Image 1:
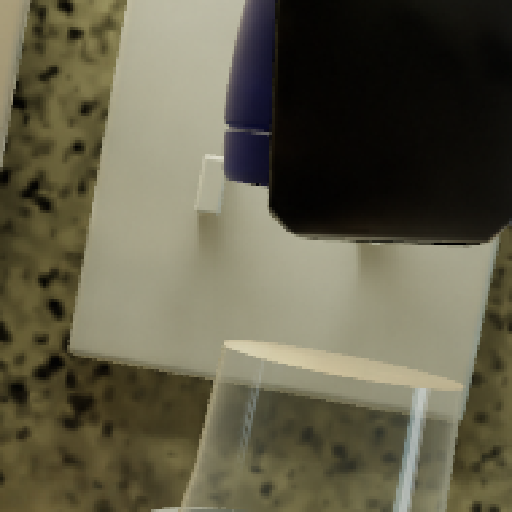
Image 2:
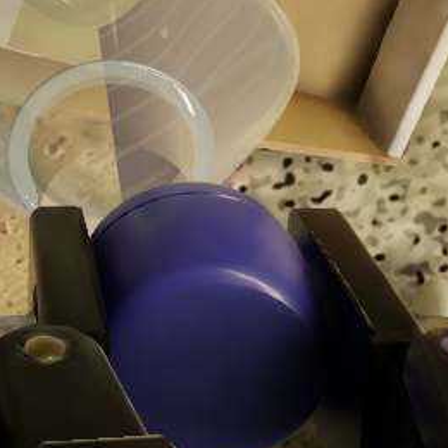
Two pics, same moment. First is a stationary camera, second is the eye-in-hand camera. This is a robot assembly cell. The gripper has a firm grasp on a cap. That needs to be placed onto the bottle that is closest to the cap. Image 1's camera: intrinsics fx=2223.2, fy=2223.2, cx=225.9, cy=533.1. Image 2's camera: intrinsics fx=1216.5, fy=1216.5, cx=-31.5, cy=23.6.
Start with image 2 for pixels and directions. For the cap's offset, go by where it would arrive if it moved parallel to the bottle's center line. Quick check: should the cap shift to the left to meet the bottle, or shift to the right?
It should shift to the left.
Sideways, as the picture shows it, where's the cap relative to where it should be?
Too far right
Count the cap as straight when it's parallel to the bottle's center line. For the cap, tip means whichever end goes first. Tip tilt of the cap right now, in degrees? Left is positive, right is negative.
+2°
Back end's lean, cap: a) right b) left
a
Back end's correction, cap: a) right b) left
b
